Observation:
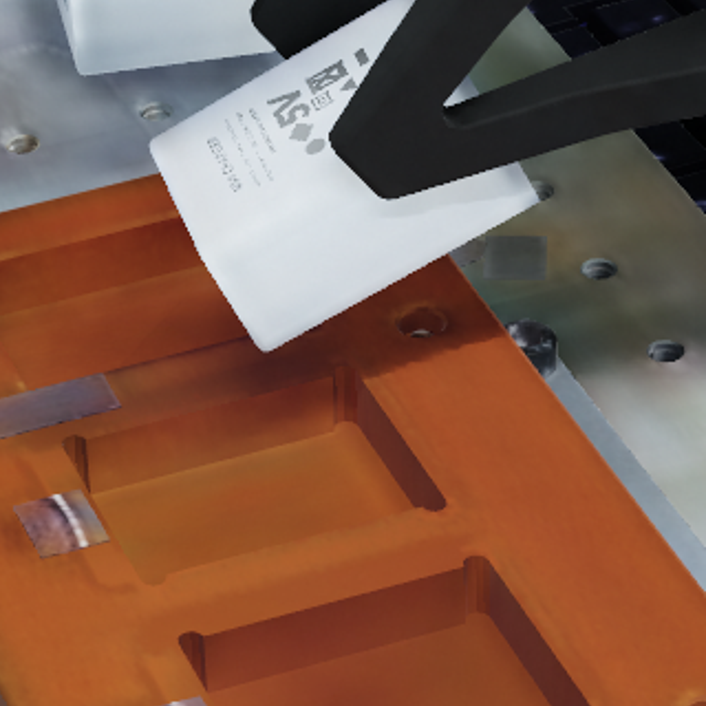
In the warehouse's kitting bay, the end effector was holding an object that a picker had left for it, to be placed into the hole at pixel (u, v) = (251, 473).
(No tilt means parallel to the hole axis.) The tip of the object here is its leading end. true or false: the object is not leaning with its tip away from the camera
false
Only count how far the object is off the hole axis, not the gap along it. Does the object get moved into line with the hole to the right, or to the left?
left
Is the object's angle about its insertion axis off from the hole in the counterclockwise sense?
No.
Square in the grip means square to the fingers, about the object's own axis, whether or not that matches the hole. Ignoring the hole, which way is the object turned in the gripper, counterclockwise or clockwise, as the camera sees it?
It's turned clockwise in the gripper.
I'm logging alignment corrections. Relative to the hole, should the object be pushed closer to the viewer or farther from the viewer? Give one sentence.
It should be pushed closer to the viewer.
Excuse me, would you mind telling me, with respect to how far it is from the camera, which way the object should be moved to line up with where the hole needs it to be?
Nearer the camera
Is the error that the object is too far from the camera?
Yes
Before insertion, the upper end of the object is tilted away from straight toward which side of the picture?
Left
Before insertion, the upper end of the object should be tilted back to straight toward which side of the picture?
Right
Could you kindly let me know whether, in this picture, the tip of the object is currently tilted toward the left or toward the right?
The tip is tilted toward the right.
